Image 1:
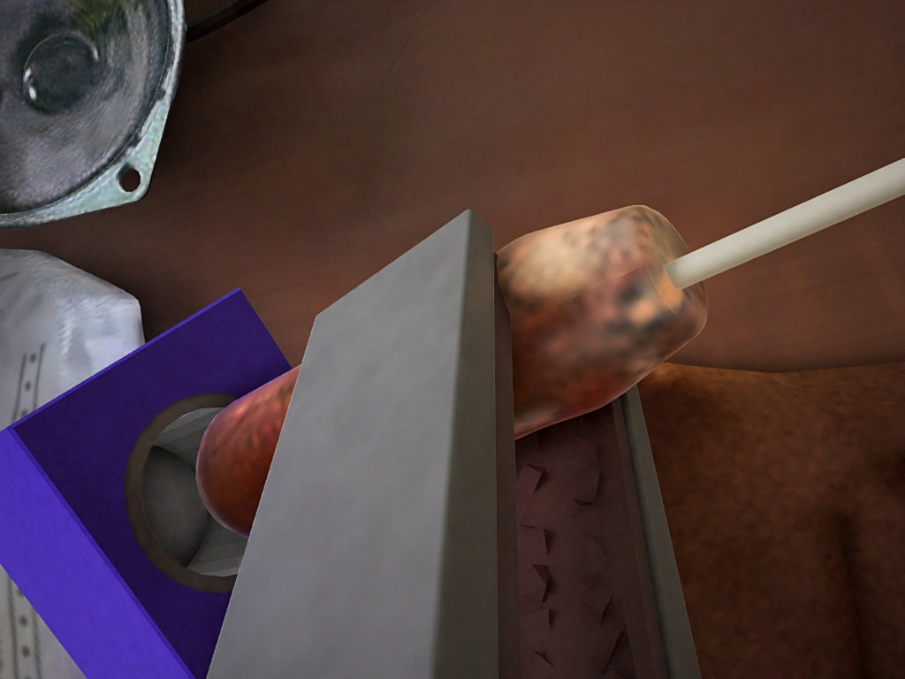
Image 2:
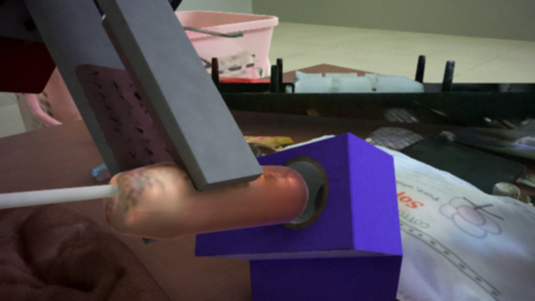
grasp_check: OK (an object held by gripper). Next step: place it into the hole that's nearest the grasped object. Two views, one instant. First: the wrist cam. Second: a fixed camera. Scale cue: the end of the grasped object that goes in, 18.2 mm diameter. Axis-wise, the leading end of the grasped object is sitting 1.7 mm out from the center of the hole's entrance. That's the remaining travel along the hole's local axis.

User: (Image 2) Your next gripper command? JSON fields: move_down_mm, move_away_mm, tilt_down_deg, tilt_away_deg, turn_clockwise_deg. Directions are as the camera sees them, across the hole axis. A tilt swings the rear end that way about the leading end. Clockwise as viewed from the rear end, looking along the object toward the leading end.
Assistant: {"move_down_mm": -0.9, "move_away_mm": 0.1, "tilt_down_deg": -11, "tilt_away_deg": 6, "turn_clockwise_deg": 0}
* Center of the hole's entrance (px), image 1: (222, 489)
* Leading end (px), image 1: (234, 484)
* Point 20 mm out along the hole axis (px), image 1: (309, 462)
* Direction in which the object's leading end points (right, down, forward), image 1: [-0.76, 0.39, 0.53]
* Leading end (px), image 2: (294, 193)
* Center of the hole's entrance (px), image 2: (297, 191)
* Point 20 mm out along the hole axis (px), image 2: (256, 180)
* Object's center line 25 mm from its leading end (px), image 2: (242, 197)
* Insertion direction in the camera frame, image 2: [0.67, 0.25, 0.70]
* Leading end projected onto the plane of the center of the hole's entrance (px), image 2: (297, 194)
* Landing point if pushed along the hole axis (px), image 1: (227, 486)
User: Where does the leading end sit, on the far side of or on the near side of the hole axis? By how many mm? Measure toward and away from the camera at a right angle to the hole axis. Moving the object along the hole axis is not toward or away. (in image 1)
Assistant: 0.9 mm to the far side
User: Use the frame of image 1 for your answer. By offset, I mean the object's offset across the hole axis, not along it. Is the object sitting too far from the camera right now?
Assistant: Yes
